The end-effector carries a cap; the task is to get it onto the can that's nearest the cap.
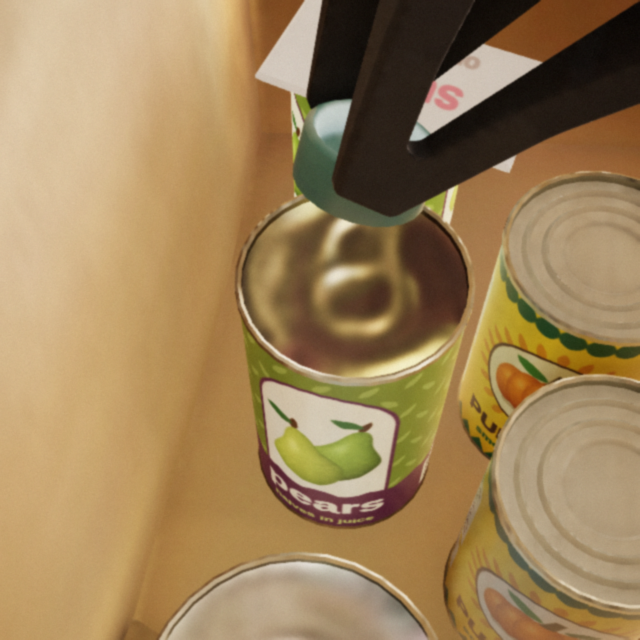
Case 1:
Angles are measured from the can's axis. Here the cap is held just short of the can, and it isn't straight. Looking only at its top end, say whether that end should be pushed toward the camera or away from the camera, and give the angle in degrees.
Toward the camera, 15.8°
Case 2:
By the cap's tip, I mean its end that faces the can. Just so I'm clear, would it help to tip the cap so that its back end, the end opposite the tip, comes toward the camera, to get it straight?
Yes
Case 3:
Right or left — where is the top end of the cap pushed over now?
It is pushed over to the right.
